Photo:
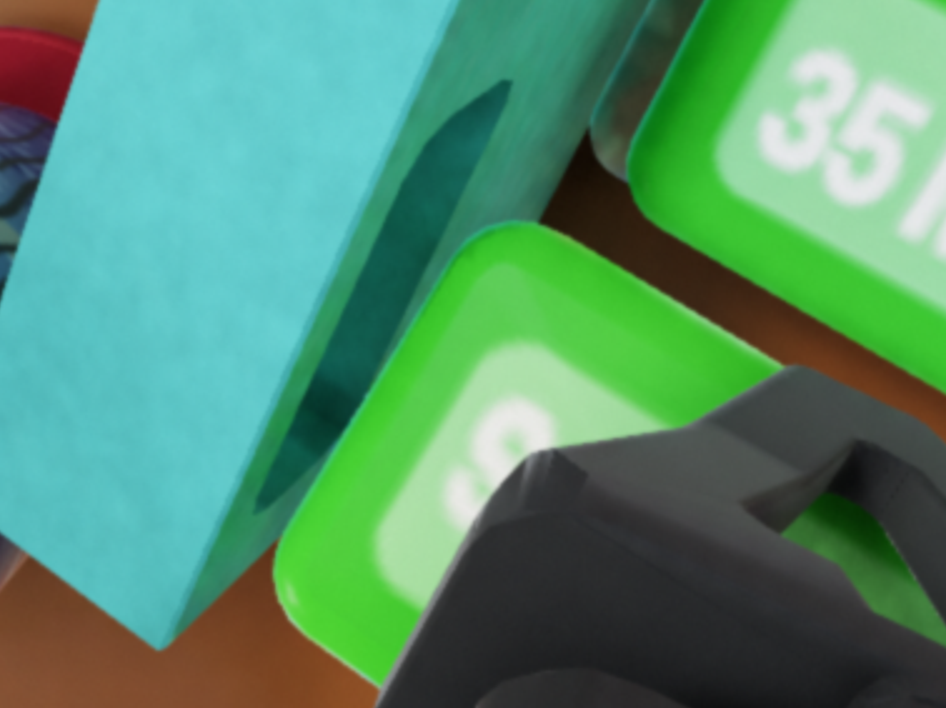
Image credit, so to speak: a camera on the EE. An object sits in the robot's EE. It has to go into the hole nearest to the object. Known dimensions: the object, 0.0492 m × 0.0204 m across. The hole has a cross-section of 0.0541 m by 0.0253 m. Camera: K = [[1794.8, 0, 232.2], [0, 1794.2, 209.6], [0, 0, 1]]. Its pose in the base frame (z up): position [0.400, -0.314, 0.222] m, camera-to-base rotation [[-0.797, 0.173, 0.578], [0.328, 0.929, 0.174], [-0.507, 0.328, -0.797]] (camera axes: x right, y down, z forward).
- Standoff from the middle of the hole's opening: 0.5 cm
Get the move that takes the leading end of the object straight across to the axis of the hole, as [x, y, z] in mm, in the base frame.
[-4.7, -4.9, -4.4]
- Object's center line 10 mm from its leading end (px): (457, 445)
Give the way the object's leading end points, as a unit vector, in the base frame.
[0.73, -0.69, 0.00]
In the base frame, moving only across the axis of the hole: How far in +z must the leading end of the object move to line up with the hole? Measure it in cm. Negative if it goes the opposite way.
-0.4
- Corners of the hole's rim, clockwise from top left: (424, 134), (526, 63), (345, 435), (239, 534)
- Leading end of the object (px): (378, 394)
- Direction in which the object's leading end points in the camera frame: [-0.80, -0.51, 0.30]
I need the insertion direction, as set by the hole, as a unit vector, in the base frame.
[0.72, -0.69, 0.00]
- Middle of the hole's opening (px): (379, 303)
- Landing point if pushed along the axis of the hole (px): (338, 367)
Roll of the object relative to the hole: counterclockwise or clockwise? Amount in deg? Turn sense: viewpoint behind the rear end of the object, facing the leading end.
Clockwise, 28°
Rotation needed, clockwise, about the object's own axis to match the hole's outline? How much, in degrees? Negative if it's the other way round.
-28
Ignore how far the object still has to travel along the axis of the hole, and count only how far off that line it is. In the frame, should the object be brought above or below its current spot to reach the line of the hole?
Above
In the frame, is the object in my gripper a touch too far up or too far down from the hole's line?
down
